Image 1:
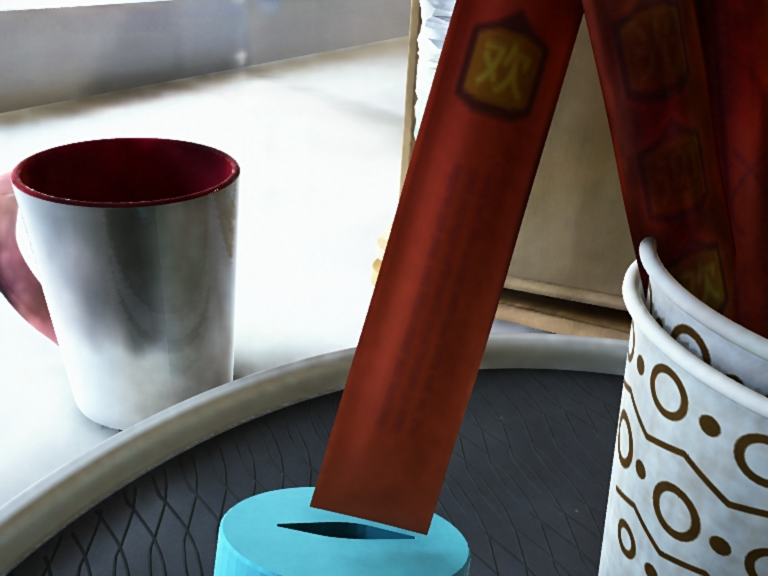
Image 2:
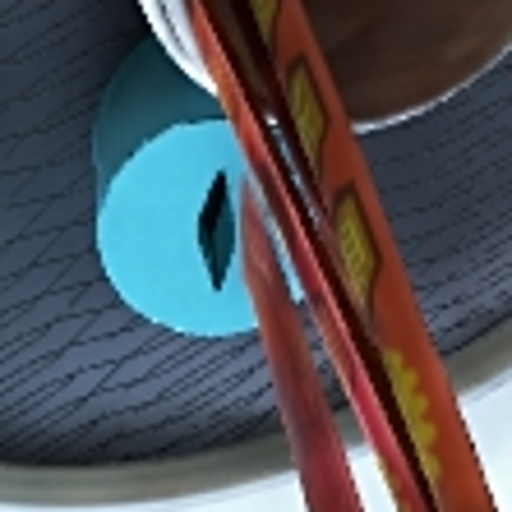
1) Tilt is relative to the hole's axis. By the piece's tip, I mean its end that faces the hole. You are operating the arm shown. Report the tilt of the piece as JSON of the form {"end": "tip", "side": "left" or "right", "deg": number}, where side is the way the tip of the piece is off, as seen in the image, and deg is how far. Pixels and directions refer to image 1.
{"end": "tip", "side": "left", "deg": 9.0}
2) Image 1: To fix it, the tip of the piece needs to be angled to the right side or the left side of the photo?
It needs to be angled to the right side.
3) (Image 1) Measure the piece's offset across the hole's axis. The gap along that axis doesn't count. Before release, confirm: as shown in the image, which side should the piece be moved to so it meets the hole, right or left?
Left
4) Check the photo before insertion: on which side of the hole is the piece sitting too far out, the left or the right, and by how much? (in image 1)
The right, 4.4 mm
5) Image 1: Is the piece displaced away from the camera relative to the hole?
No
